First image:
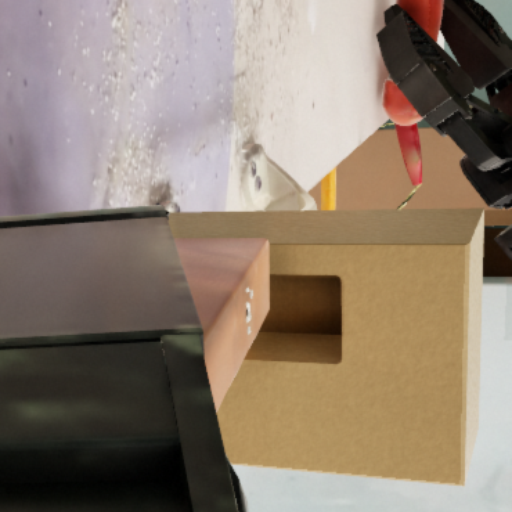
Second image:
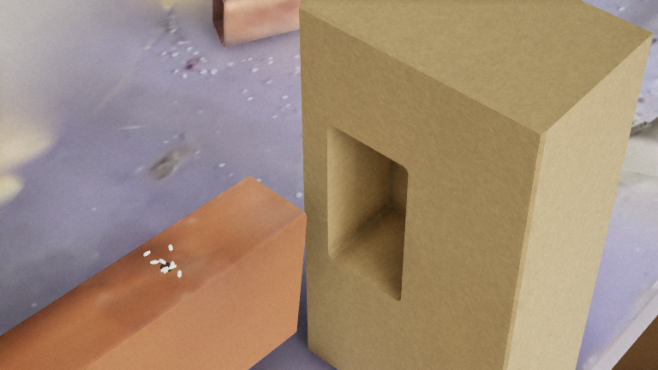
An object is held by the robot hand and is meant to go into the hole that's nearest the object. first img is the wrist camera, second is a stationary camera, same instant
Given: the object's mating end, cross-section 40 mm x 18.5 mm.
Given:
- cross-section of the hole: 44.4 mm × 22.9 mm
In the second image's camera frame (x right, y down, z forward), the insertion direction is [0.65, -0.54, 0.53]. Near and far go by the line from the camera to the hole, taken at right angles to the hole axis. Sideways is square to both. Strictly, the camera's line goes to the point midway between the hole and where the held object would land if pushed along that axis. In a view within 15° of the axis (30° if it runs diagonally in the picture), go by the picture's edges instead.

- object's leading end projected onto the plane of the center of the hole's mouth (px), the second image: (316, 220)
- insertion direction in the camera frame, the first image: [0.46, -0.32, 0.83]
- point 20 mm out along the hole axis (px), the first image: (230, 341)
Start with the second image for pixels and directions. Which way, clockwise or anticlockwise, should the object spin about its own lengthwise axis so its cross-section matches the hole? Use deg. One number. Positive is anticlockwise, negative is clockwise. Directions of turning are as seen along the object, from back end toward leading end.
1
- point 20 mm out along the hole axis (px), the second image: (307, 265)
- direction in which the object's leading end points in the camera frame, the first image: [0.37, -0.31, 0.88]
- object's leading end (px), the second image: (272, 256)
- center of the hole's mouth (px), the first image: (251, 317)
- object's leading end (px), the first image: (185, 275)
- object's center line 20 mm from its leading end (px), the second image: (211, 300)
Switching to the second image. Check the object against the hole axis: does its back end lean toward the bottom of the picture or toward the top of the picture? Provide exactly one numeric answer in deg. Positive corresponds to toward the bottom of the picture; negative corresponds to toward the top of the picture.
-4
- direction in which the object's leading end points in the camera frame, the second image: [0.66, -0.46, 0.60]
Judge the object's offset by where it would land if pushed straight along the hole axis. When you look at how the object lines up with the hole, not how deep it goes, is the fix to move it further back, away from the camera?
No
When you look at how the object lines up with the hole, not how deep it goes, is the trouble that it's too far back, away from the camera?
Yes
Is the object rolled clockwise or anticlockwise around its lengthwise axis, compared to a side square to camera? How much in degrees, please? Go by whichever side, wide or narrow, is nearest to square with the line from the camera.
33° anticlockwise
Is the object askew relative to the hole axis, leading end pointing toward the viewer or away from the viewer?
away
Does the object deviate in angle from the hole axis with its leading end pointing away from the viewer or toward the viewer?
away
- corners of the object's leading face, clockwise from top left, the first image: (104, 238), (269, 238), (269, 313), (108, 310)
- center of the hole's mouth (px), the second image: (365, 216)
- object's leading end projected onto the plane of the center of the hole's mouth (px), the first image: (204, 259)
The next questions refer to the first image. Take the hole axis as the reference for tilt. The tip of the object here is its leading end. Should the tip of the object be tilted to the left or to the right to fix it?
The tip should be tilted to the right.
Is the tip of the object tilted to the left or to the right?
The tip is tilted to the left.
